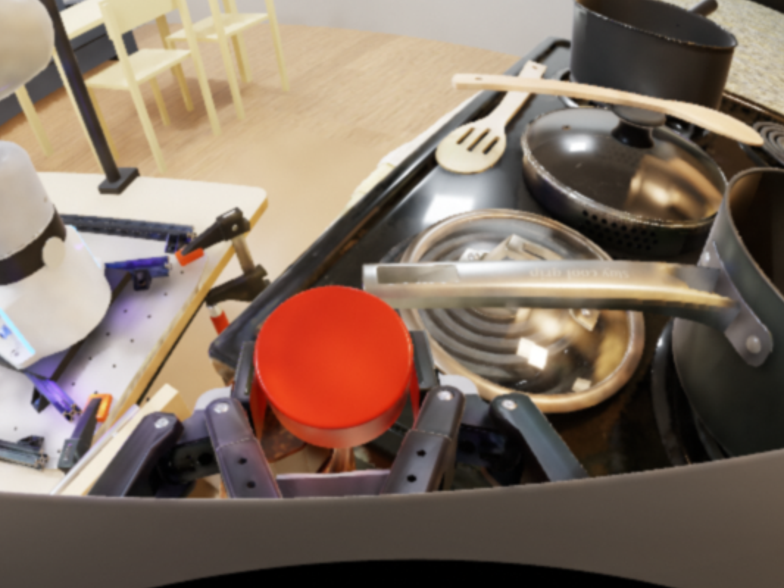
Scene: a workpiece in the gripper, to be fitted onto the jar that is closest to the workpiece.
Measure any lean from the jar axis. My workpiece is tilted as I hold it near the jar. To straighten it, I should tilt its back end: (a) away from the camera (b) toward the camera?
a

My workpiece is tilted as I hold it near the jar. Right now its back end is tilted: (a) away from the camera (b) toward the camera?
b

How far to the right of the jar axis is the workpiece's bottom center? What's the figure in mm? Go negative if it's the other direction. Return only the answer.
30.6

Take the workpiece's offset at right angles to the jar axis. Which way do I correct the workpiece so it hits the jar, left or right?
left
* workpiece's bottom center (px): (337, 381)
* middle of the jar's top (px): (266, 410)
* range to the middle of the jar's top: 22.1 cm
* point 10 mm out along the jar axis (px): (260, 397)
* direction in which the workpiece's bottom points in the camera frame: [0.11, 0.37, 0.92]
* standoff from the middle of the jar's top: 13.1 mm
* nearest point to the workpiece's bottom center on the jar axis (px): (259, 393)
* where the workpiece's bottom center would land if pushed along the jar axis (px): (340, 400)
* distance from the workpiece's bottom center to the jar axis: 30.9 mm
